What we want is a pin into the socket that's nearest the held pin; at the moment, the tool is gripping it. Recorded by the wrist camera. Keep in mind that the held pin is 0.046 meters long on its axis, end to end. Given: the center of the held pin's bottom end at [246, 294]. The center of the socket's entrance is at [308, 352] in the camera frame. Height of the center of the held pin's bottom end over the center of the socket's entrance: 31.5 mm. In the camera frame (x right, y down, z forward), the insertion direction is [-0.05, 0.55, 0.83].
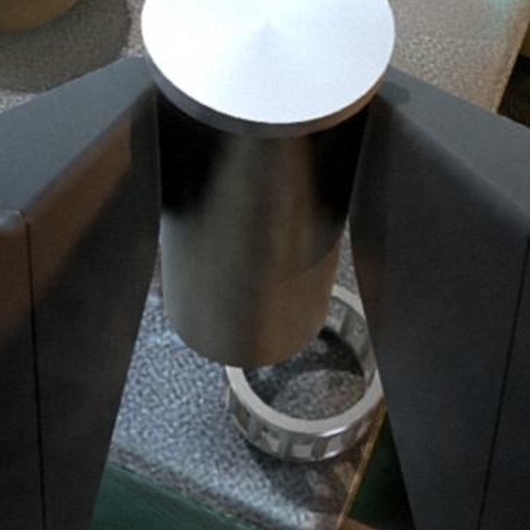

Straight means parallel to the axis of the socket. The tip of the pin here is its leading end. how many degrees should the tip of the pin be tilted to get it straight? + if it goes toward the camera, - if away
-5°
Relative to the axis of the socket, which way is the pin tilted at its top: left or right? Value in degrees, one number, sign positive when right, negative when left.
-1
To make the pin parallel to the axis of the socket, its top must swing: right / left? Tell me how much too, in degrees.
1° right
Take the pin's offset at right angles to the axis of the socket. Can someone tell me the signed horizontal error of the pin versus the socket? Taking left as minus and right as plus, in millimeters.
-9.4 mm
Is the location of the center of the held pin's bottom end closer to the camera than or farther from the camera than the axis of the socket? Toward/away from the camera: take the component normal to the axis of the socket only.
closer
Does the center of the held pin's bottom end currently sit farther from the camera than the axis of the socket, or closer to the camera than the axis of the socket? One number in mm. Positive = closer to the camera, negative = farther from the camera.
7.3
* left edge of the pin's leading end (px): [165, 279]
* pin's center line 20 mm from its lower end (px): [254, 196]
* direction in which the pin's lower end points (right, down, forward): [-0.05, 0.63, 0.78]
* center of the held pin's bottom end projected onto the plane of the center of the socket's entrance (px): [236, 387]
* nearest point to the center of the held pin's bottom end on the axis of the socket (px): [332, 255]
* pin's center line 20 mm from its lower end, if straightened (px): [255, 212]
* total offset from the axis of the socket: 11.9 mm
